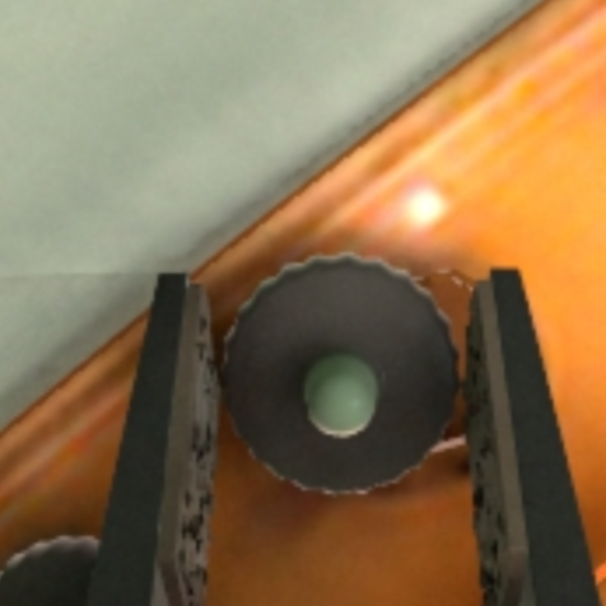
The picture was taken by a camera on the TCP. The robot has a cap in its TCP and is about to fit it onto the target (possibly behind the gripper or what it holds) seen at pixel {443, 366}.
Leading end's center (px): (340, 368)
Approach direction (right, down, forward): [-0.04, -0.07, 1.00]
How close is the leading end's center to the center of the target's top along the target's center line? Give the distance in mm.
Can't tell exactly from nearly end-on: about 0 to 8 mm. A side view would settle it.
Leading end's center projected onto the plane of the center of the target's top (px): (340, 366)
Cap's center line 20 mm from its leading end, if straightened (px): (343, 381)
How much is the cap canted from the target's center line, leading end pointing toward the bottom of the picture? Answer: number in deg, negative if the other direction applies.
-7
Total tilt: 7°
